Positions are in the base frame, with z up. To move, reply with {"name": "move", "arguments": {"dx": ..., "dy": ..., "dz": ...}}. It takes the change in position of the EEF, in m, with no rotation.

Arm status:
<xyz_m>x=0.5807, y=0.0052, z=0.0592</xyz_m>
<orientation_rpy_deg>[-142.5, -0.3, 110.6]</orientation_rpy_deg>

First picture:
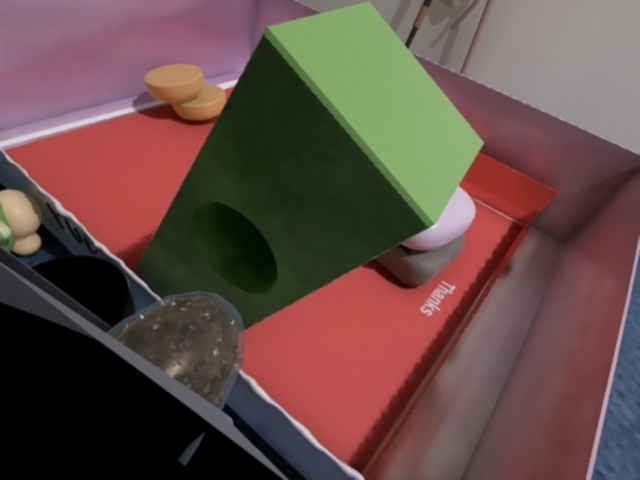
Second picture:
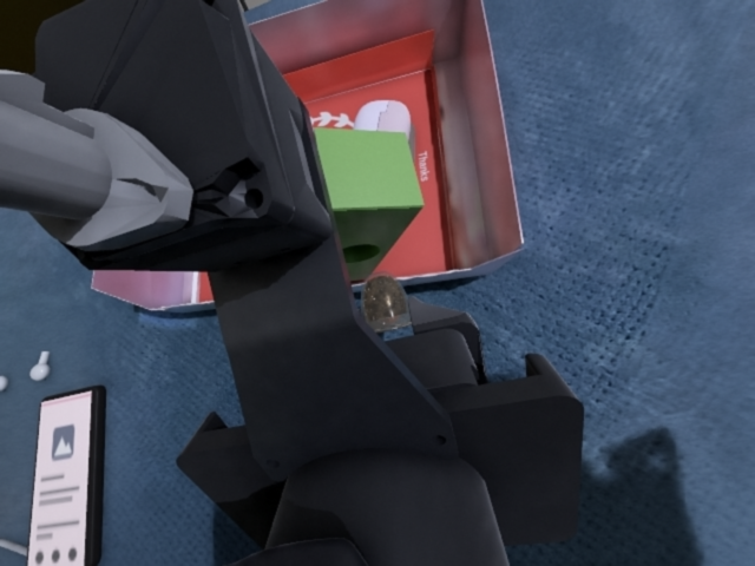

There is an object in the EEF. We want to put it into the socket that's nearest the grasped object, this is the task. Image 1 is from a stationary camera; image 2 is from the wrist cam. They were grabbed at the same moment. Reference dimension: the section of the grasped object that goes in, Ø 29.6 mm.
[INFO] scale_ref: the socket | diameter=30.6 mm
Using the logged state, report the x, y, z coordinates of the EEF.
x=0.5807, y=0.0052, z=0.0592
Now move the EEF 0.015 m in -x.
{"name": "move", "arguments": {"dx": -0.0150, "dy": 0.0000, "dz": 0.0000}}
